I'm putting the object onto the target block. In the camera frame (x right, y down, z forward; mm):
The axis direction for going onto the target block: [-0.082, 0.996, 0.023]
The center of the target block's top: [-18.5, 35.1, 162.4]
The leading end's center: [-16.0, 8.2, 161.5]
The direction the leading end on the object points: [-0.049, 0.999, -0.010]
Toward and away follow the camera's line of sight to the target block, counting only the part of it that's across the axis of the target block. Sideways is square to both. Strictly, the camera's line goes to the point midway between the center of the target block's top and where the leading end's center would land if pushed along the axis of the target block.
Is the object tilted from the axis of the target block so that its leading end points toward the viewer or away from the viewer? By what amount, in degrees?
2.1° toward
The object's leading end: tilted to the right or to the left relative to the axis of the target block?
right
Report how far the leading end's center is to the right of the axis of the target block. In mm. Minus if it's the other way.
0.3
